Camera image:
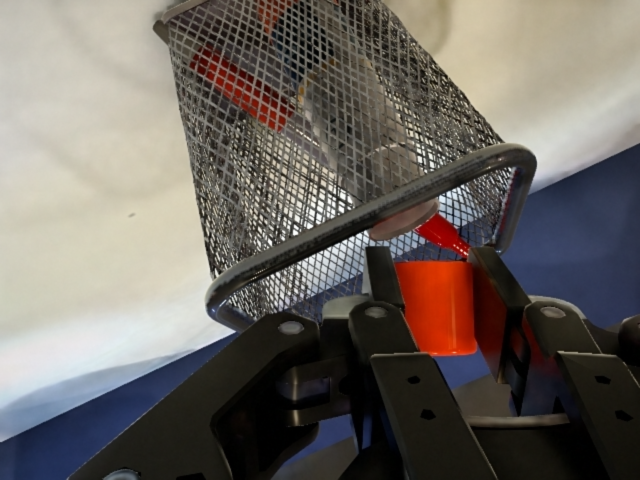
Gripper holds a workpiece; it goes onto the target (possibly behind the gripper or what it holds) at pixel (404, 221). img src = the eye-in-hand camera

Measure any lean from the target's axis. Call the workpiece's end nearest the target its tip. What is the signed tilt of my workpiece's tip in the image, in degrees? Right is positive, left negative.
25°

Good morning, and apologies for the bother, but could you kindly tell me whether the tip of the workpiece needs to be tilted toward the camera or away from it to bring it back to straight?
Away

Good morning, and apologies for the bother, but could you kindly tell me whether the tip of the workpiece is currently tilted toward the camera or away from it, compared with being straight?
Toward

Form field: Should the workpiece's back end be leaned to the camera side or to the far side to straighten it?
The back end should be leaned 10° to the camera side.
